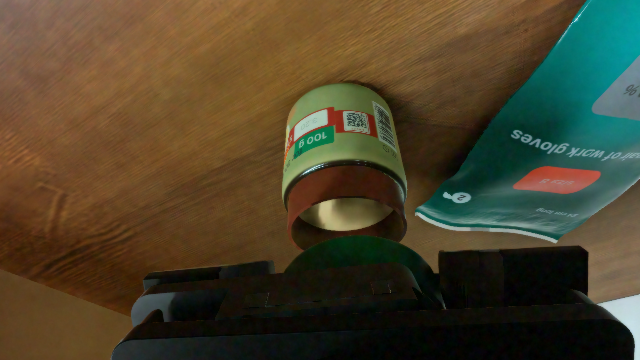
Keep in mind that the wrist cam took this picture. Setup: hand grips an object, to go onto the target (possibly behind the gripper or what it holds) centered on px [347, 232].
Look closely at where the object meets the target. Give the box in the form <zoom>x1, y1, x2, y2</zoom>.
<zoom>190, 20, 530, 360</zoom>
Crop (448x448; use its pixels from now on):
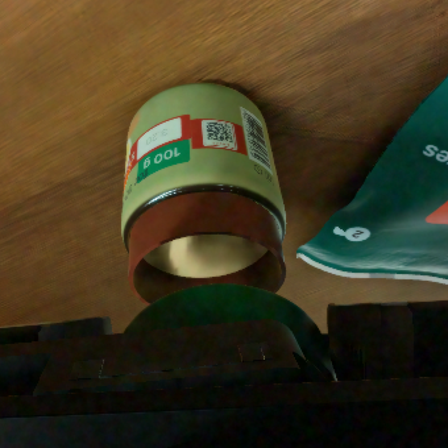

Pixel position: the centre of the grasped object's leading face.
(220, 367)

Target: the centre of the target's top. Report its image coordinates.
(206, 279)

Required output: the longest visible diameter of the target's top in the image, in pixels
157 px

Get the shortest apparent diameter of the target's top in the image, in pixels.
87 px

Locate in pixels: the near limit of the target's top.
(202, 230)

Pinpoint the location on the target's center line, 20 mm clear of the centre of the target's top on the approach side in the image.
(210, 327)

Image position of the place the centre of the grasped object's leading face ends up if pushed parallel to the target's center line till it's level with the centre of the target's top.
(212, 263)

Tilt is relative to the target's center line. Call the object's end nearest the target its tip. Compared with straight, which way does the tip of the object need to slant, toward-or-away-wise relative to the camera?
Toward the camera

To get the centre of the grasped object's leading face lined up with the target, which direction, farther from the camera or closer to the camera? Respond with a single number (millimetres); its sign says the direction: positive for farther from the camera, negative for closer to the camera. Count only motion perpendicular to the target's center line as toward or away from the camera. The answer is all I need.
10.6

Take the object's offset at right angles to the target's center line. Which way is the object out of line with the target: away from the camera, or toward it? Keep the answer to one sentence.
It is out of line toward the camera.
